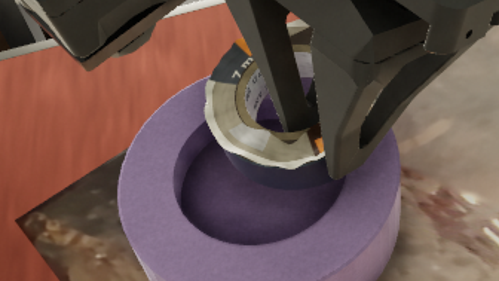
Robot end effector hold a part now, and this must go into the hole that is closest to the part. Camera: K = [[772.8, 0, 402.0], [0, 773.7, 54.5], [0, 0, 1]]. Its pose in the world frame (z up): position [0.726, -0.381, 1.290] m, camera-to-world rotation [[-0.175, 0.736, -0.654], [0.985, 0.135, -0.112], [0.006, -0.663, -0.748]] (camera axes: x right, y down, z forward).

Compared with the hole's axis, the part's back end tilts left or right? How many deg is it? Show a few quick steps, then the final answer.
Lower end at (301, 115)
10 mm back along its center line: (296, 101)
If it were straight, that would be at (298, 99)
The difference has a component of 2.9 px left
At about 2.77 px/mm, that's 2.9 / 2.77 = 1.0 mm
Its back end leans asin(1.0 / 10) = 6° that way, so its lower end points right
So: 6 deg left
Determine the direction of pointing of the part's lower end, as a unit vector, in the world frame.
[-0.13, 0.06, -0.99]
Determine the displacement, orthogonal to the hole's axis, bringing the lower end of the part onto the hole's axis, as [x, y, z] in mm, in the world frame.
[20.8, -10.1, 0.0]
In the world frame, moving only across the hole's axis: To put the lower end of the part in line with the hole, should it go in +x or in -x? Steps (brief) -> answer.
Move right ≈ -17.9 mm, along [-0.42, 0.91, 0.00]
Move away from the camera ≈ -14.7 mm, along [-0.91, -0.42, 0.00]
x: -17.9 × -0.42 + -14.7 × -0.91 = 20.9 mm
So: +x
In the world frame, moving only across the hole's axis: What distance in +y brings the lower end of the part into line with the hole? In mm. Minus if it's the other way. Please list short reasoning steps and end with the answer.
Move right ≈ -17.9 mm, along [-0.42, 0.91, 0.00]
Move away from the camera ≈ -14.7 mm, along [-0.91, -0.42, 0.00]
y: -17.9 × 0.91 + -14.7 × -0.42 = -10.1 mm
So: -10.1
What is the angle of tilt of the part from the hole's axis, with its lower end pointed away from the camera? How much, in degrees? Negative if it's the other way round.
5
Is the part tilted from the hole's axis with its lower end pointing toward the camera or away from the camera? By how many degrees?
5 deg away
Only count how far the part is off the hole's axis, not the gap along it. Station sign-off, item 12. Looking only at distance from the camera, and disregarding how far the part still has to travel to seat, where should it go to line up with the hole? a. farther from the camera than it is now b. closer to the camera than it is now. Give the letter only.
b
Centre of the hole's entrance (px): (260, 166)
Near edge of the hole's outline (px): (273, 242)
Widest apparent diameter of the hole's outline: 177 px
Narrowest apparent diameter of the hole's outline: 143 px
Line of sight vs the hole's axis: 35 deg
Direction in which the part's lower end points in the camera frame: [0.07, 0.57, 0.82]
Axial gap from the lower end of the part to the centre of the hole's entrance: 5.9 mm
